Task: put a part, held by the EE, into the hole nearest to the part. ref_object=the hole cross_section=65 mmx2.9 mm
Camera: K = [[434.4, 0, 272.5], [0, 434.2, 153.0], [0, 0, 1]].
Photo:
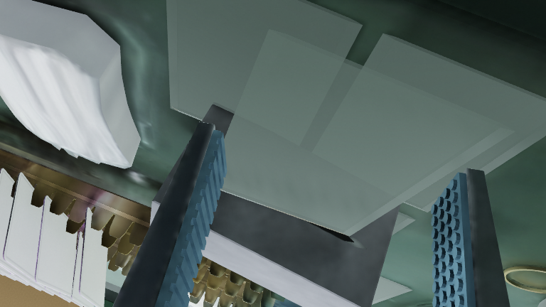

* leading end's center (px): (279, 211)
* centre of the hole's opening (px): (286, 206)
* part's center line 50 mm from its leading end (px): (327, 158)
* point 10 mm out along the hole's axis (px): (293, 199)
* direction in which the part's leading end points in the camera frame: [-0.29, 0.44, 0.85]
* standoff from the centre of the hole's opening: 2 mm
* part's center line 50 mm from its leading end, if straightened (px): (325, 164)
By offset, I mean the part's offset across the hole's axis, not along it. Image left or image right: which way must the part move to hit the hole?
Image right
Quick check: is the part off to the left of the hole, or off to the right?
It's off to the left.
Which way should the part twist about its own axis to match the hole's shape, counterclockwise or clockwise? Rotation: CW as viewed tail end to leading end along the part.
clockwise
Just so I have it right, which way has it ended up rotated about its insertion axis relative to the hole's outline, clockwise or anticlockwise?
Anticlockwise
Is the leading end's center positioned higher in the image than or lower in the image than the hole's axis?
lower
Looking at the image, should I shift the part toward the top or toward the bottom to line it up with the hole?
Shift it toward the top of the image.
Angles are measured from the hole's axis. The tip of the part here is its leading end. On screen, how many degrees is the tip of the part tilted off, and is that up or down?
2°, down
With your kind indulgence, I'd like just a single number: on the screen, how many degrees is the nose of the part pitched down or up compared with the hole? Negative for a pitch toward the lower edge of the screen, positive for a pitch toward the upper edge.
-2°
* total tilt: 2°
